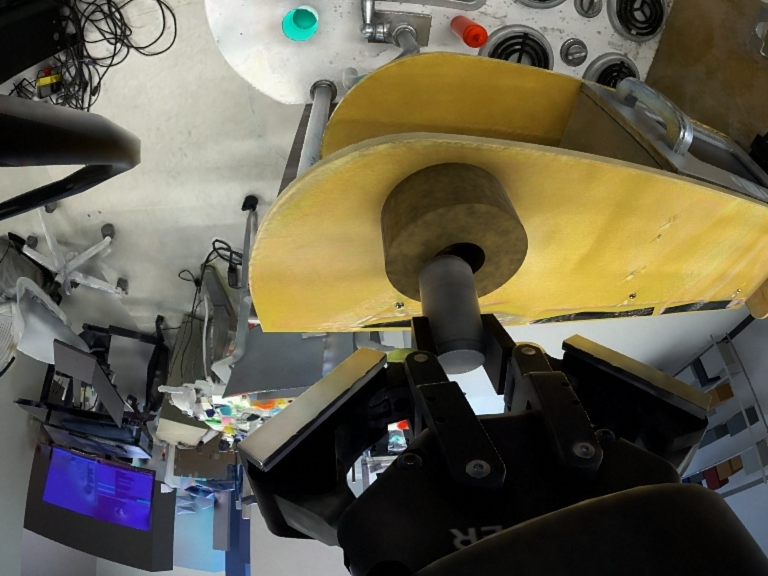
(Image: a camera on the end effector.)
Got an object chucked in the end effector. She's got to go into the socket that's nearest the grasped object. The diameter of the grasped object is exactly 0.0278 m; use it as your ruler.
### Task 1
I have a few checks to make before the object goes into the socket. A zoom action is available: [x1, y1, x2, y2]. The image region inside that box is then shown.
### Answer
[350, 180, 530, 360]
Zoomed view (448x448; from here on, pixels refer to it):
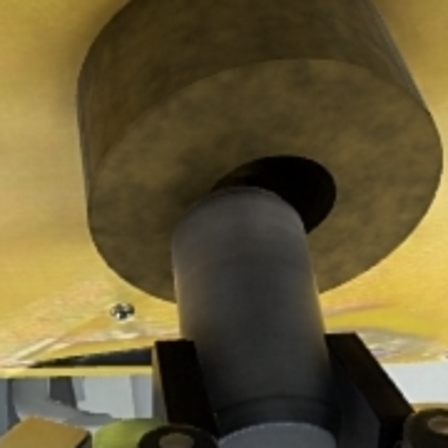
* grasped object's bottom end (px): [235, 225]
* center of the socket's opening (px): [270, 204]
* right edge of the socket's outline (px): [336, 187]
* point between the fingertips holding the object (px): [256, 375]
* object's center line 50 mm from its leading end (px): [267, 436]
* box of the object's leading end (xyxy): [176, 183, 293, 263]
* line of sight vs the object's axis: 49°
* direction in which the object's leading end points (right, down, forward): [-0.02, -0.77, 0.64]
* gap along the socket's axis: 2.2 mm
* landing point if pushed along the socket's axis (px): [233, 217]
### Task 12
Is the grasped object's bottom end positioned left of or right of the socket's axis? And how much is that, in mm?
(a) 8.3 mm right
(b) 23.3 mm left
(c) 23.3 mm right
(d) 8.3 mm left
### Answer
d
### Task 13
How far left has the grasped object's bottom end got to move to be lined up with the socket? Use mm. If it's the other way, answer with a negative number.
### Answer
-8.3
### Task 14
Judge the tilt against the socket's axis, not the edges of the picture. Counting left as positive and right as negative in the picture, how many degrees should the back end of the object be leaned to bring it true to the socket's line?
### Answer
-3°
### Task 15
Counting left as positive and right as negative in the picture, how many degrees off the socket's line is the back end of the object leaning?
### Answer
3°
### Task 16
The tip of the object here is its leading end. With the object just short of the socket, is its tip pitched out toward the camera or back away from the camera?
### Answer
Back away from the camera
